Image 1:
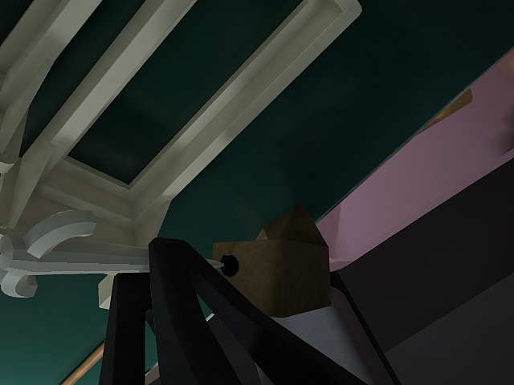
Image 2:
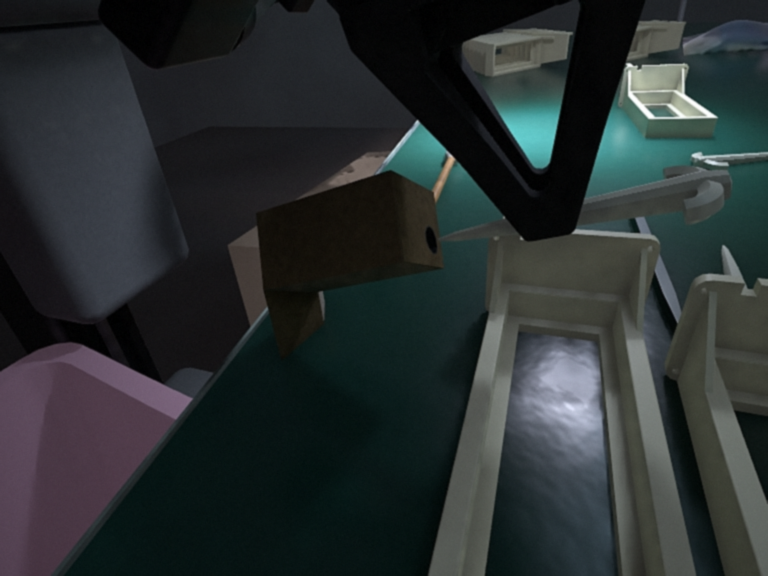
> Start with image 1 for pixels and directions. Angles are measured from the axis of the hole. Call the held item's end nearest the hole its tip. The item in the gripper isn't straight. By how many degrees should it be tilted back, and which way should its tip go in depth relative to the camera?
2°, tip away from the camera
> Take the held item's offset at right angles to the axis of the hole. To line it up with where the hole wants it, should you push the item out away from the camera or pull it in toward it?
Pull in
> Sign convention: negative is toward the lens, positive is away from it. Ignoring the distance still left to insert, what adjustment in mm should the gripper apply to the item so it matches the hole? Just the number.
-2
